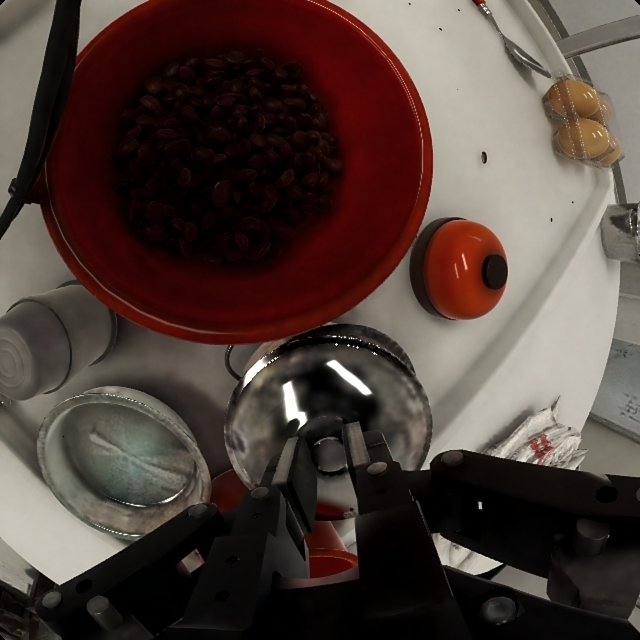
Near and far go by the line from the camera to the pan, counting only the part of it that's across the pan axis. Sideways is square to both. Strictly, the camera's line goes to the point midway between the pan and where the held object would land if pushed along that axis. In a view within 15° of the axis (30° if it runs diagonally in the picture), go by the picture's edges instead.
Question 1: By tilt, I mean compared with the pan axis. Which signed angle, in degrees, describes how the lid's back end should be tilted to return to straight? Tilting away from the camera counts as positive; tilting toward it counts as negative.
+16°

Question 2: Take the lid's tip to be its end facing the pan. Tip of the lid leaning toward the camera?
No

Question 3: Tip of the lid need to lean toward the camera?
Yes

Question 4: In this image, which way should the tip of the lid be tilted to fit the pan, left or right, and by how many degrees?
Left, 13 degrees

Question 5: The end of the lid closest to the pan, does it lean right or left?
It leans right.

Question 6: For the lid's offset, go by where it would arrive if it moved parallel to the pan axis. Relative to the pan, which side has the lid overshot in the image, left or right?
Left

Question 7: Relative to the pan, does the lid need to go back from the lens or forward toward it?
Back from the lens, 8.5 mm.
